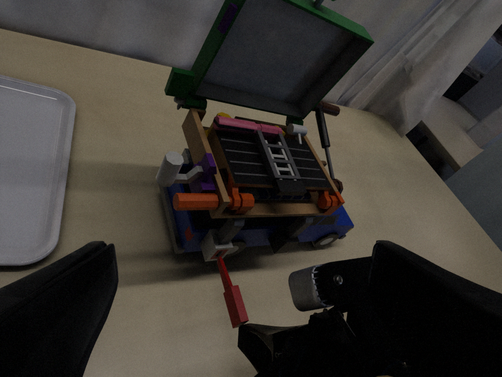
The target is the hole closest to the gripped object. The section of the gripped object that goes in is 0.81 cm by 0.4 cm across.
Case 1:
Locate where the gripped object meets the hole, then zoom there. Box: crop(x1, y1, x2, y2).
crop(160, 190, 260, 290)
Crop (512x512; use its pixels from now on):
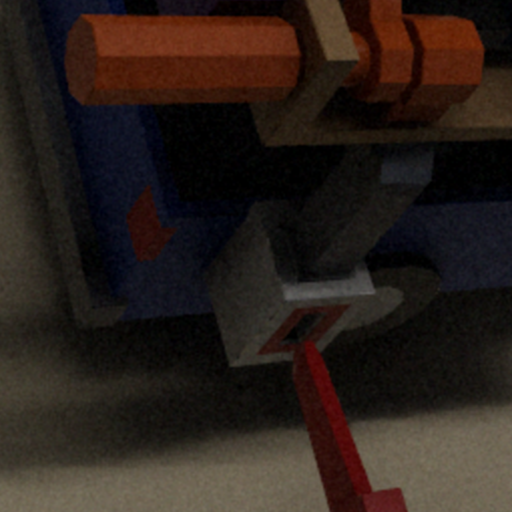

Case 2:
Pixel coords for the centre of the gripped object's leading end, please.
(302, 347)

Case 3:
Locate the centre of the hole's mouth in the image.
(303, 329)

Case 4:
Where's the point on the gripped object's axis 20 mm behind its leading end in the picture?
(327, 437)

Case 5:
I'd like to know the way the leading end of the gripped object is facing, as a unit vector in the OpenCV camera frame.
[-0.31, -0.80, 0.51]

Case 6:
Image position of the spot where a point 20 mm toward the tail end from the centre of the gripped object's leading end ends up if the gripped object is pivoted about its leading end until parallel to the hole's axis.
(328, 437)

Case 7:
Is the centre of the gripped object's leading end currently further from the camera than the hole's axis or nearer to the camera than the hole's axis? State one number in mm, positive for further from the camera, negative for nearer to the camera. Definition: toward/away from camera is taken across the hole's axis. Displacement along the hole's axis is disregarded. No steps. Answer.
-9

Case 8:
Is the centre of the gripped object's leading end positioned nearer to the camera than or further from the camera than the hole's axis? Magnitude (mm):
Nearer, 9 mm

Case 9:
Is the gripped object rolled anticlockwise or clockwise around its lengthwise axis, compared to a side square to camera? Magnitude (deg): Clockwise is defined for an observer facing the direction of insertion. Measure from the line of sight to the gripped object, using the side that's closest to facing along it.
Clockwise, 30.1 degrees
